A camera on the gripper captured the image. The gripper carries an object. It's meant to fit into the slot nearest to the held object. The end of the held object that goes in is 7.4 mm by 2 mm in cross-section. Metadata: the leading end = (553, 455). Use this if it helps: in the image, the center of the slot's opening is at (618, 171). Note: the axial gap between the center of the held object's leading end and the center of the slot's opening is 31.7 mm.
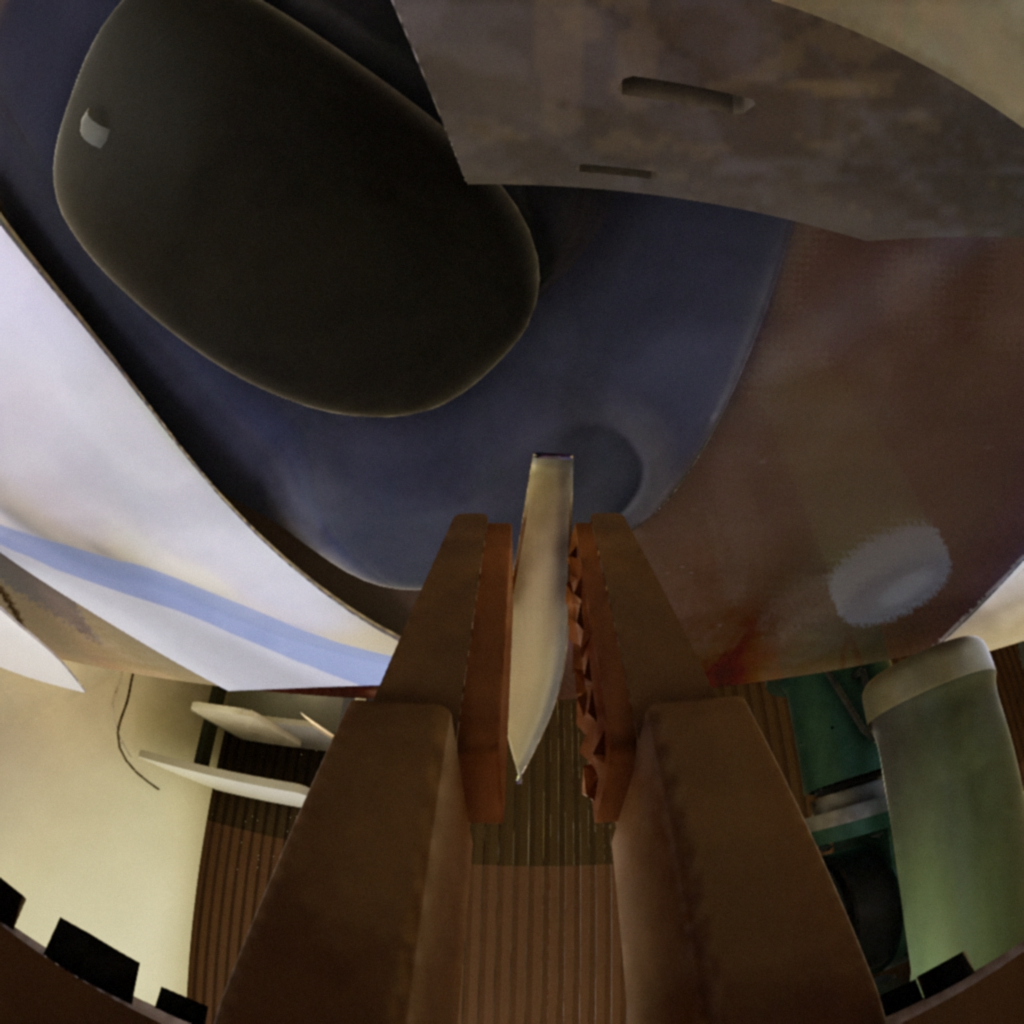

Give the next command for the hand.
Tilt the object's back end 3 degrees right and 7 degrees toward the camera, pivoting on its leading end. Shift the object 5.8 mm right. Then slide it straight in.
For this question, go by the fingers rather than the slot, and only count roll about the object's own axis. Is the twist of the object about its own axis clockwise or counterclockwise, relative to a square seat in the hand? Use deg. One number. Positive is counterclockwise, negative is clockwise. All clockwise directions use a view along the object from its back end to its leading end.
0
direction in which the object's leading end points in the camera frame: [0.05, -0.86, -0.51]
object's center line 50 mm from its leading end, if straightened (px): (534, 755)
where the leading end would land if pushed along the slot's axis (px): (563, 169)
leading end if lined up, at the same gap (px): (604, 460)
